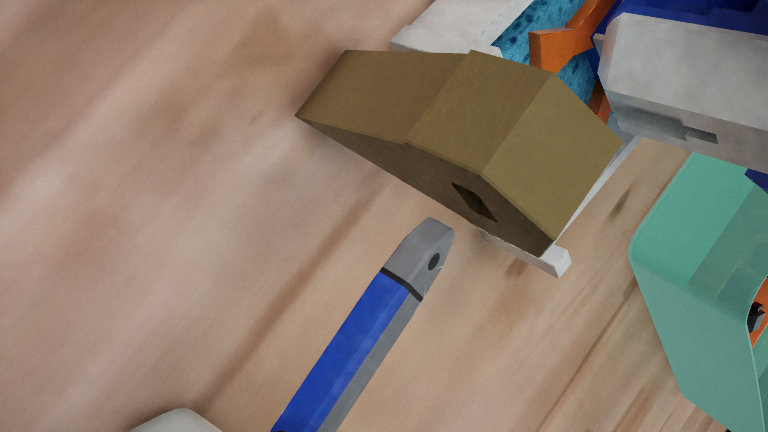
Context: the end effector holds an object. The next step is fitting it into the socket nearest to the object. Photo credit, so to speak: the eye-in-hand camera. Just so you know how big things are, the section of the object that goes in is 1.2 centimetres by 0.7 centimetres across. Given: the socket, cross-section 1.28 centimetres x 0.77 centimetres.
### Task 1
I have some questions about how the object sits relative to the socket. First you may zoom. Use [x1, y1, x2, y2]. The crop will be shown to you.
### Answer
[260, 110, 570, 420]
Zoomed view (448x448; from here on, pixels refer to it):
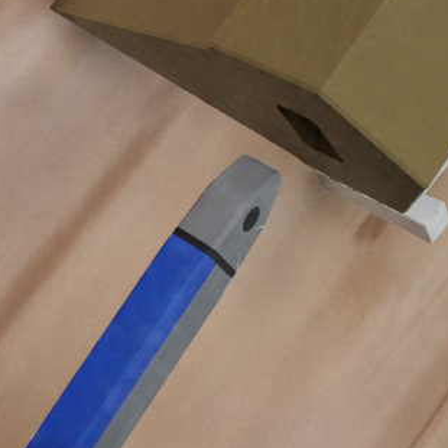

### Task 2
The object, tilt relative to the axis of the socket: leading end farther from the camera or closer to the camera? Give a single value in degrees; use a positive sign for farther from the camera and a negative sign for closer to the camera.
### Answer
1

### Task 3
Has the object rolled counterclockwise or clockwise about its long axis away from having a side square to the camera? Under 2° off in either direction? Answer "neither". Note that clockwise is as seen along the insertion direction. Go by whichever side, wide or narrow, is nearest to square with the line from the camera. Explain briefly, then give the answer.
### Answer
Across its leading end, its midline runs from (245, 154) to (284, 175)
Square to the camera, that would run from (244, 151) to (284, 178)
So it's rolled about 25° counterclockwise
=> counterclockwise

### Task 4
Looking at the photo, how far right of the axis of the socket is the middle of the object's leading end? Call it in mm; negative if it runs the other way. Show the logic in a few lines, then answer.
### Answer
Leading end at (264, 164), socket at (309, 133)
Gap along the axis ≈ 7.1 mm
Pushed straight in, it lands at (292, 125)
Its miss has a component of 18.8 px left
Scale that way ≈ 6.97 px/mm
Offset = 18.8 / 6.97 = 2.7 mm
=> -2.7

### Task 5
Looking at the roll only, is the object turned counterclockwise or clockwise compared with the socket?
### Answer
clockwise

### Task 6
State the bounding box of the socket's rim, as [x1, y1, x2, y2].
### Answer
[272, 101, 346, 164]

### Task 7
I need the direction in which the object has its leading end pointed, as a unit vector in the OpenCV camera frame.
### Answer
[0.56, -0.81, 0.16]

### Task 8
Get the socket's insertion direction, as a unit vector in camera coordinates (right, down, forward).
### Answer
[0.59, -0.80, 0.13]

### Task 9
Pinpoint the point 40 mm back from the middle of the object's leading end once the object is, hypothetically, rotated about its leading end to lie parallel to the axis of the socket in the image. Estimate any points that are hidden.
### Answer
(98, 395)

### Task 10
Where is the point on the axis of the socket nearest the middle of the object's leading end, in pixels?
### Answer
(281, 173)
